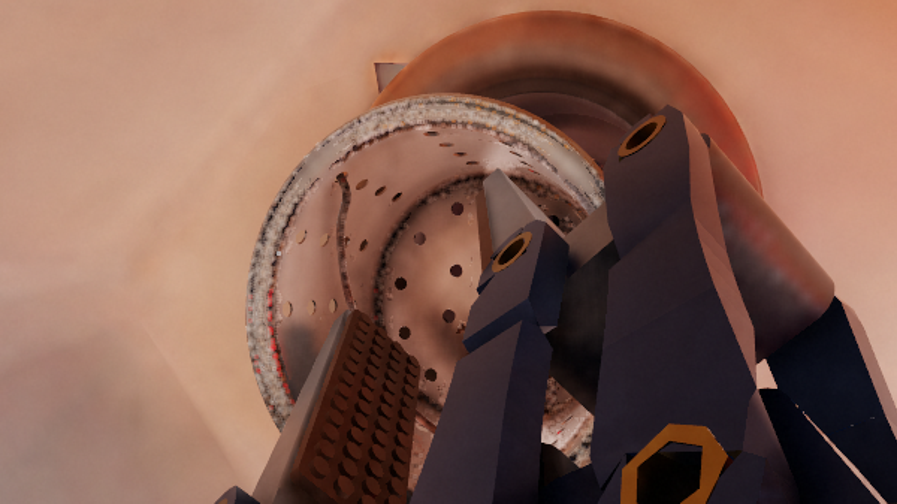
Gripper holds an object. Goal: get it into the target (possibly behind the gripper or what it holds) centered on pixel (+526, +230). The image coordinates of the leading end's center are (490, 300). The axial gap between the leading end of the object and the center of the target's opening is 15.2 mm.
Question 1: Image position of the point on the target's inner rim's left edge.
(368, 228)
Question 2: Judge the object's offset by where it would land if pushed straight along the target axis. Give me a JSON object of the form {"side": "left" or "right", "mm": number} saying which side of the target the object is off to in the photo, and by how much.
{"side": "left", "mm": 5.4}
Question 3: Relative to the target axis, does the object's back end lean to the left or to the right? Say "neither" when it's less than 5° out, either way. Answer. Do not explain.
neither
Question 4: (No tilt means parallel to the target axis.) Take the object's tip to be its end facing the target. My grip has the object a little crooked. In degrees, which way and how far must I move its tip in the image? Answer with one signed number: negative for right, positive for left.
2°
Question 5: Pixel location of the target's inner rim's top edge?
(527, 54)
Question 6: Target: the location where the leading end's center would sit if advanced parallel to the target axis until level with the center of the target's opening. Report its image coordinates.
(505, 291)
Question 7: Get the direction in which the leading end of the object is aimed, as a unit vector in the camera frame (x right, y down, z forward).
[0.35, 0.06, 0.94]
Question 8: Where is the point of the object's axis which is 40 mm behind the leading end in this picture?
(428, 307)
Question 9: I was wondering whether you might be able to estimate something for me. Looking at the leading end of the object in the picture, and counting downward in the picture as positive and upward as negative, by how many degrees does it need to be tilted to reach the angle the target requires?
-7°
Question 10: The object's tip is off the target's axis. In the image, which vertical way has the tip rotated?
Down
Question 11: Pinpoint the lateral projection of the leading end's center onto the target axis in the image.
(512, 233)
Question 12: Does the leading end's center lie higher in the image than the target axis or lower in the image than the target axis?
lower
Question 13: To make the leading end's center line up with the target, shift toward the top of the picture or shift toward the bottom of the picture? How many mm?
up, 16.3 mm
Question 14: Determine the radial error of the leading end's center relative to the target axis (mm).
17.1 mm
